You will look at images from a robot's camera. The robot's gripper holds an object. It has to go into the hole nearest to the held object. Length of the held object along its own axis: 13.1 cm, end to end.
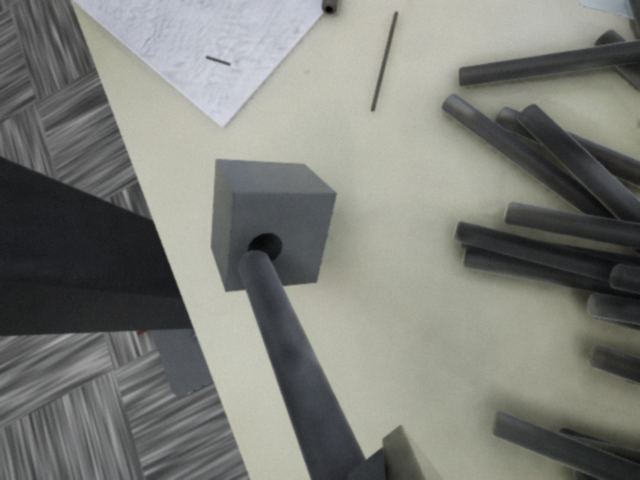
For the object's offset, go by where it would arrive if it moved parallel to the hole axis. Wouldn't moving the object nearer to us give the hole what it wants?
No

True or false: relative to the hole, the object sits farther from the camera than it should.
False

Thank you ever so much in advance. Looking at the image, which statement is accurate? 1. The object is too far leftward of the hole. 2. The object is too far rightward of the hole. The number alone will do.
1

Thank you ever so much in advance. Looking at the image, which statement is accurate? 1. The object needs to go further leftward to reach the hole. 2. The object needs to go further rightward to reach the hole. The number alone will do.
2

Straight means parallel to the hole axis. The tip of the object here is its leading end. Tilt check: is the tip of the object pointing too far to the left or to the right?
right

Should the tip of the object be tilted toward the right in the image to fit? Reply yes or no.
no
